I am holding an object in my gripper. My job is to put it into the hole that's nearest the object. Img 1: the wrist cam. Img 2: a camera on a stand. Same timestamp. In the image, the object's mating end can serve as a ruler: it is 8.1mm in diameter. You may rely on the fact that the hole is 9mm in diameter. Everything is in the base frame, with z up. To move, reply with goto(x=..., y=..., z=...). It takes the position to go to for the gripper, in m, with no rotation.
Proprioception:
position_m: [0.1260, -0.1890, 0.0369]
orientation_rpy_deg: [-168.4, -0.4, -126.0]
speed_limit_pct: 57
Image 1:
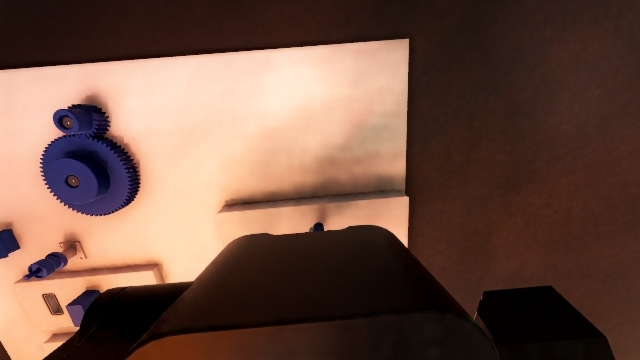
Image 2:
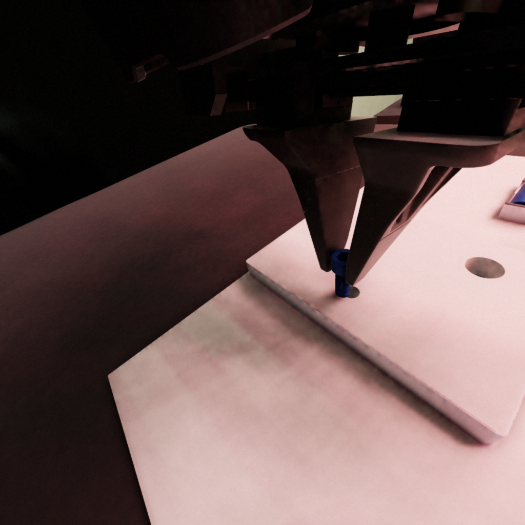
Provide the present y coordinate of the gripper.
-0.1890 m
